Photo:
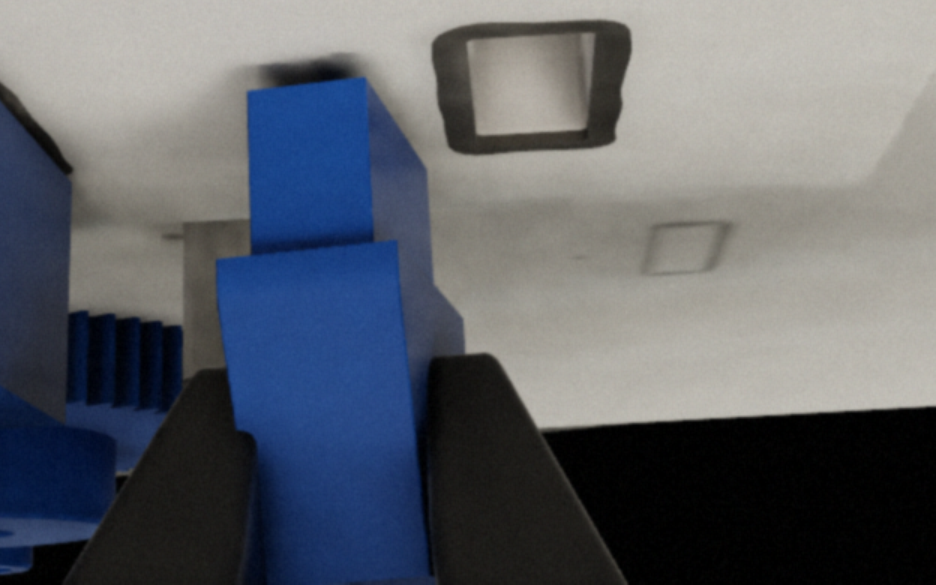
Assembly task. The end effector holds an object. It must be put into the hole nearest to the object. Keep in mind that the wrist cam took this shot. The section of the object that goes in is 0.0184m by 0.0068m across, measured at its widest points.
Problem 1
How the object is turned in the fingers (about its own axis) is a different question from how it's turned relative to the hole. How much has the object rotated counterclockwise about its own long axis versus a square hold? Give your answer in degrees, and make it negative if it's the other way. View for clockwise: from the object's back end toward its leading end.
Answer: 9

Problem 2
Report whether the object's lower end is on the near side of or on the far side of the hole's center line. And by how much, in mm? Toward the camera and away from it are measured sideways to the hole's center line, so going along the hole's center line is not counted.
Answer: 0.4 mm to the near side

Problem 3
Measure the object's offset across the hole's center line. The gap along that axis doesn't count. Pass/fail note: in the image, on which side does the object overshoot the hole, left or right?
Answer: Left

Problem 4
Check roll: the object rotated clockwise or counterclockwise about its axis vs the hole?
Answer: Counterclockwise

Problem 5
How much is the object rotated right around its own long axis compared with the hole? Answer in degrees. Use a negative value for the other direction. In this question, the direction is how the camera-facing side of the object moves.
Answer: -7

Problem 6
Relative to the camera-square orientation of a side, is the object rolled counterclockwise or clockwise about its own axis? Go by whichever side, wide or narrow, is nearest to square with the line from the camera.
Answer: Counterclockwise
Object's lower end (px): (343, 133)
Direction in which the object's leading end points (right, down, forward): [-0.07, -0.94, 0.32]
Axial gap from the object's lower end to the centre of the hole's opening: 2.1 mm
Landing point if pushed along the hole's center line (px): (342, 100)
